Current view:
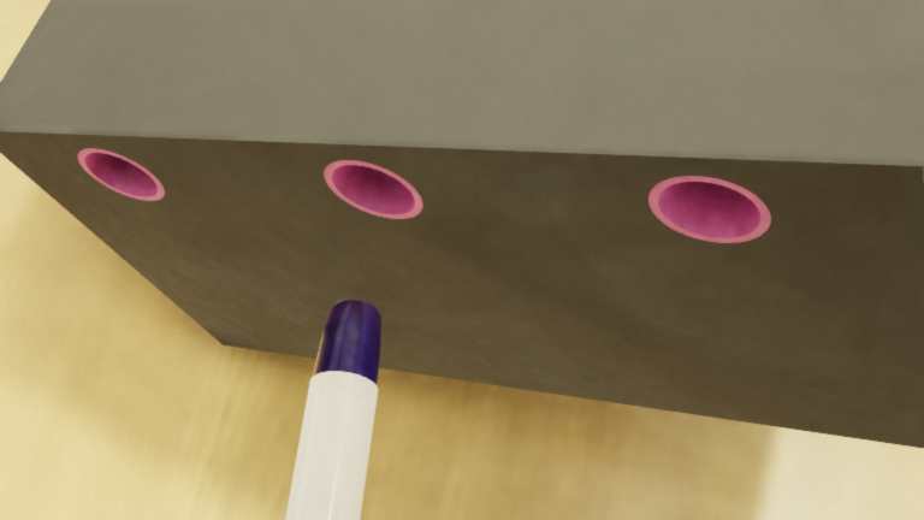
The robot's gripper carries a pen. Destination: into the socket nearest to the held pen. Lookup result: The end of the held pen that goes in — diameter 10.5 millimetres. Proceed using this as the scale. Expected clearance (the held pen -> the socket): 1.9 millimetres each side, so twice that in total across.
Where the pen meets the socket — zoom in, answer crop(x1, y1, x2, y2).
crop(90, 20, 590, 520)
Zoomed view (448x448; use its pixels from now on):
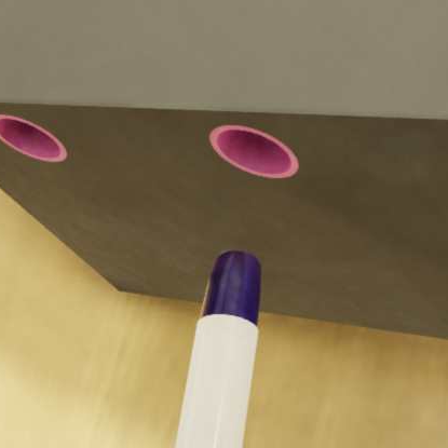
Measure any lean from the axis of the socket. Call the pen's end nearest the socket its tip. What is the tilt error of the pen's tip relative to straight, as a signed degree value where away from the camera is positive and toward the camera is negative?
+9°
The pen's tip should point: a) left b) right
b
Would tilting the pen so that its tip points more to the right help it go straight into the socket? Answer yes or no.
yes
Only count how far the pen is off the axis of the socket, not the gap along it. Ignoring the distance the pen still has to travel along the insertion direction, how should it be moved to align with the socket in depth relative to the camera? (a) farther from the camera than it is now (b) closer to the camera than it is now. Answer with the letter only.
b
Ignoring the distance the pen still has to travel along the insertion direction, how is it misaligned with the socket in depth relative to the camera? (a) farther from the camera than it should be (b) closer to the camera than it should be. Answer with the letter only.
a
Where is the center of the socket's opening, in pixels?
[253, 152]
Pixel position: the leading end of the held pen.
[239, 254]
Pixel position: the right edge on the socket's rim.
[290, 167]
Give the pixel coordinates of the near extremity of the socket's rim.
[260, 135]
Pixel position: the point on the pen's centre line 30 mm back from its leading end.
[212, 415]
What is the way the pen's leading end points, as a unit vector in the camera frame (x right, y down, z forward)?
[0.09, -0.84, 0.53]
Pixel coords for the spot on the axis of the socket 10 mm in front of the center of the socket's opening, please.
[235, 198]
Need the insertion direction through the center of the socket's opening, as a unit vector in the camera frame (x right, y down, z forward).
[0.30, -0.85, 0.43]
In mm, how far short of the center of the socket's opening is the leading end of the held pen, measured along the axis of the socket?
19 mm
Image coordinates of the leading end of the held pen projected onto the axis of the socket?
[218, 240]
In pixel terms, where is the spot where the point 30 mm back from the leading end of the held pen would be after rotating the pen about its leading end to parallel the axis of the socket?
[177, 413]
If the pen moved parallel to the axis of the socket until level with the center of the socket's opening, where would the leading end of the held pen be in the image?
[273, 167]
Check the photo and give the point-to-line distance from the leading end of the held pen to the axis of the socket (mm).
5 mm
